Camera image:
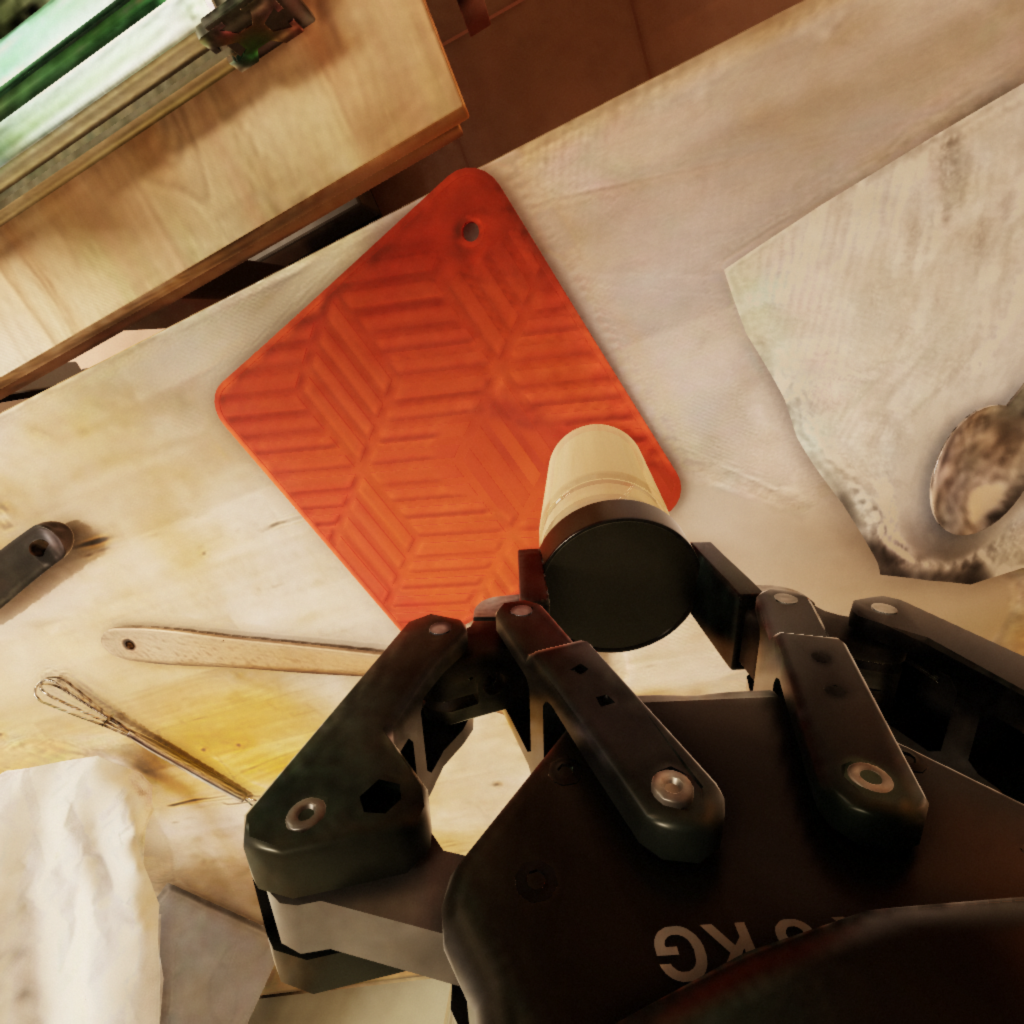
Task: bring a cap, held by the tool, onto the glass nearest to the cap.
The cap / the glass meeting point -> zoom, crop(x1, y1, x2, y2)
crop(500, 380, 790, 670)
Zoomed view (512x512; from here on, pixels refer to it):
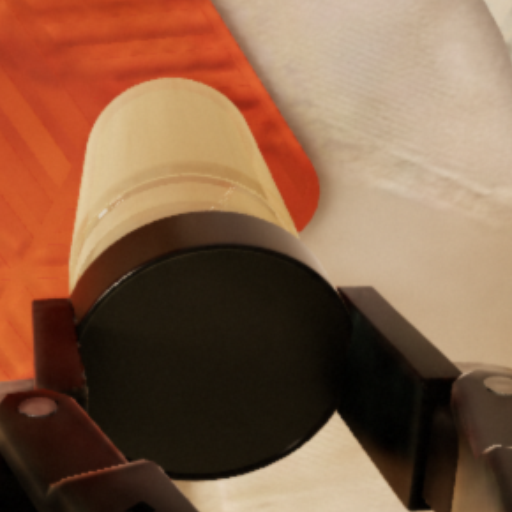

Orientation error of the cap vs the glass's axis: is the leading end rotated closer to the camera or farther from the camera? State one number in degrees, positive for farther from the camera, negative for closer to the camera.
-8

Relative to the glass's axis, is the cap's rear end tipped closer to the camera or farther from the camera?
Farther

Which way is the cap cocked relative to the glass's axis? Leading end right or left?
Left

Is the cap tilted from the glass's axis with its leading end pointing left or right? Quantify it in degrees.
6 deg left

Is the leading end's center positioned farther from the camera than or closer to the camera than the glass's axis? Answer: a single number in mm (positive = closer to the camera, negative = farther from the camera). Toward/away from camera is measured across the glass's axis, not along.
-0.4

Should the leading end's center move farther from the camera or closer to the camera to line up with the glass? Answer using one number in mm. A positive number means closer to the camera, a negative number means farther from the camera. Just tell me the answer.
0.4
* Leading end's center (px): [197, 332]
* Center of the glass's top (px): [189, 312]
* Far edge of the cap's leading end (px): [210, 437]
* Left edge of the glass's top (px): [71, 327]
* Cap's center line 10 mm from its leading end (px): [208, 365]
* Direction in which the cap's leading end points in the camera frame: [-0.02, -0.46, 0.89]
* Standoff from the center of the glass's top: 7.6 mm
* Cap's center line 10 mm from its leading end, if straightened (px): [201, 359]
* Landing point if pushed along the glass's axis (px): [194, 313]
